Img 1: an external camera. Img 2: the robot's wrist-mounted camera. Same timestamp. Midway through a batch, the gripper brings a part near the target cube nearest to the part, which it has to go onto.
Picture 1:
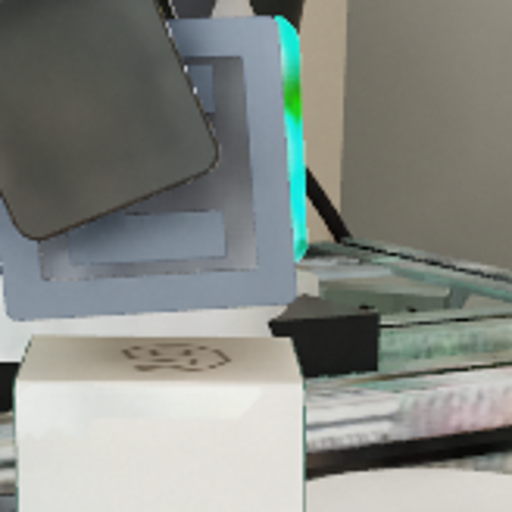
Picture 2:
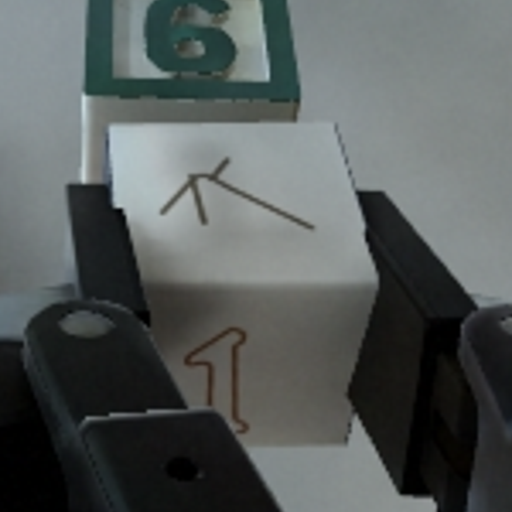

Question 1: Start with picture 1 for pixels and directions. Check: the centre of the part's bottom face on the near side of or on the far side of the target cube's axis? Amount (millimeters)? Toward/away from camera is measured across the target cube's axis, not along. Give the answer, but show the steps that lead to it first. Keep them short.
Picture 1: leading end at [157, 301], target cube at [162, 355]
Picture 2: leading end at [209, 203], target cube at [184, 177]
Let g be the gap along the axis, d the offset away from picture 1's camera, and s the offset to the right in picture 1
s ≈ -0.6 mm
In picture 1 it looks 6.1 mm out along the axis: 0.98 g + 0.18 d = 6.1
In picture 2 it looks 3.3 mm across the axis (right is positive): 1.0 d - 0.1 s = 3.3
Solving: g = 5.6 mm, d = 3.2 mm
So: far side, 3.2 mm
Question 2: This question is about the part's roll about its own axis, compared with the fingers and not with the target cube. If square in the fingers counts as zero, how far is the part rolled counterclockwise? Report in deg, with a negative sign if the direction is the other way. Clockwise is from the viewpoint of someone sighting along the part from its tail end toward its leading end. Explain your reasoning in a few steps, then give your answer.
Across its leading end, its midline runs from [19, 309] to [292, 293]
Square in the fingers, that would run from [19, 309] to [293, 293]
So it's rolled about 2° counterclockwise
So: 2
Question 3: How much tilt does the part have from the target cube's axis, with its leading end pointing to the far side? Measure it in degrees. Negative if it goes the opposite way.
-4
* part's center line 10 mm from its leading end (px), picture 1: [150, 212]
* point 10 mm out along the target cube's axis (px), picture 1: [163, 267]
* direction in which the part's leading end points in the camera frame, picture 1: [0.04, 0.99, 0.17]
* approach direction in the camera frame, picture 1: [-0.06, 0.97, 0.22]
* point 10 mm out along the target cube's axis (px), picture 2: [187, 229]
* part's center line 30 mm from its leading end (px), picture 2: [243, 370]
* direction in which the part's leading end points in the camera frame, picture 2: [0.00, -0.61, 0.80]
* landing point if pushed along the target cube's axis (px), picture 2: [207, 174]
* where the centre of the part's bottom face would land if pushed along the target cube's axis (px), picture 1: [157, 350]
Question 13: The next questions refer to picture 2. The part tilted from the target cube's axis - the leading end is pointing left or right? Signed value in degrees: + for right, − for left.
-5
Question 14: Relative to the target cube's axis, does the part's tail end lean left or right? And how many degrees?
right, 5°
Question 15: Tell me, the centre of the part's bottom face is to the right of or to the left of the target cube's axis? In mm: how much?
right, 3.3 mm
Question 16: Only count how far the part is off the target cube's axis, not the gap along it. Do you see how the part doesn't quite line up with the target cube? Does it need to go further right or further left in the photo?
It needs to go further left.
